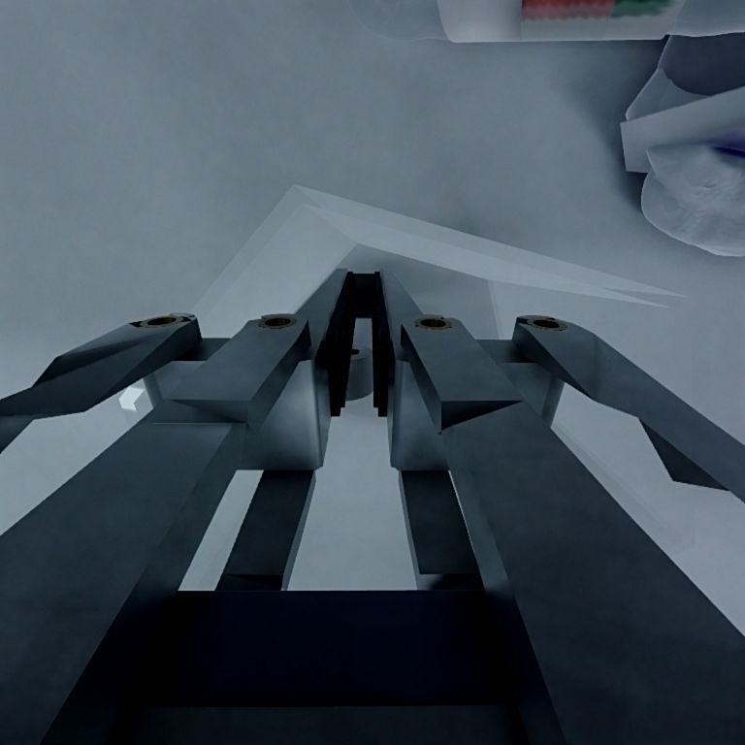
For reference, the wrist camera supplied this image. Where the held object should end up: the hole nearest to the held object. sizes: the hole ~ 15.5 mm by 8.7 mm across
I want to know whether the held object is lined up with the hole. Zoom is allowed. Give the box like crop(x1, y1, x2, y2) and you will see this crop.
crop(290, 240, 440, 390)
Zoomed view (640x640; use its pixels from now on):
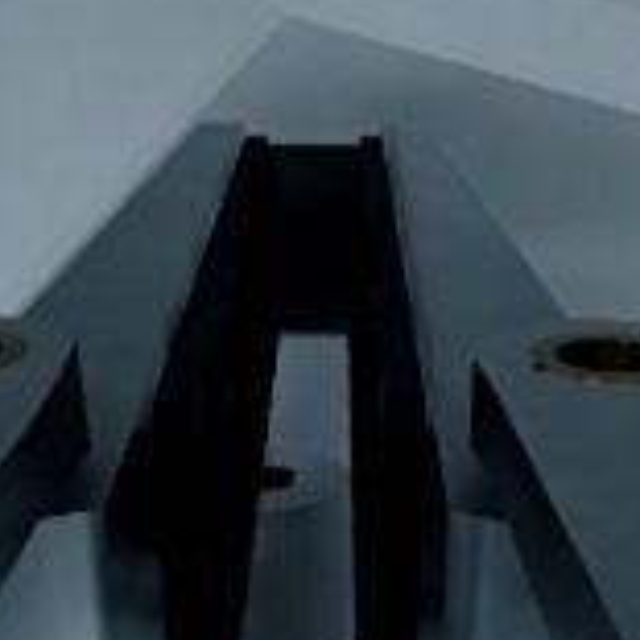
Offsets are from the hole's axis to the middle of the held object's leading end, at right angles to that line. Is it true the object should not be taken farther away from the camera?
Yes
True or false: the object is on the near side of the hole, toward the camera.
False
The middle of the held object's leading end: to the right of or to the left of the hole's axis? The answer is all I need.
right
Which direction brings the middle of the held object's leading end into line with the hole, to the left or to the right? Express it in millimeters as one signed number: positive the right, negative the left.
-10.3
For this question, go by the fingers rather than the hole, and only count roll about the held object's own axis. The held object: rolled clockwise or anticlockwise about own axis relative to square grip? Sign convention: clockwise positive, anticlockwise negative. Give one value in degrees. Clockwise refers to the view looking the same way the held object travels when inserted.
0
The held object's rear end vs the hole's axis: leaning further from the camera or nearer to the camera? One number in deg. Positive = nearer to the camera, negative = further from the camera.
-11
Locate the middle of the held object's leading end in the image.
(315, 338)
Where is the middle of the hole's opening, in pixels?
(216, 477)
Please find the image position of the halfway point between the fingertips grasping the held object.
(313, 246)
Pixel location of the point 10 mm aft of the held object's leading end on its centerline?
(315, 238)
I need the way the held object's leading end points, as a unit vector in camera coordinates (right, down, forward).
[0.00, 0.99, 0.14]
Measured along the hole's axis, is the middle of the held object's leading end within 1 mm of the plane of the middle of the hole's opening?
no
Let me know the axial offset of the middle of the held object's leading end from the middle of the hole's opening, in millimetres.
12.6 mm
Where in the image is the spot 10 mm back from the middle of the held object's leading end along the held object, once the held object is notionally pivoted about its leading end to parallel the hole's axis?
(313, 237)
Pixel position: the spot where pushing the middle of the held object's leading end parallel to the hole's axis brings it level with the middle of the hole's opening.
(316, 457)
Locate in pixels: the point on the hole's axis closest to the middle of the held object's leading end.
(211, 351)
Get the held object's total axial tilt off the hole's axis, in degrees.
11°
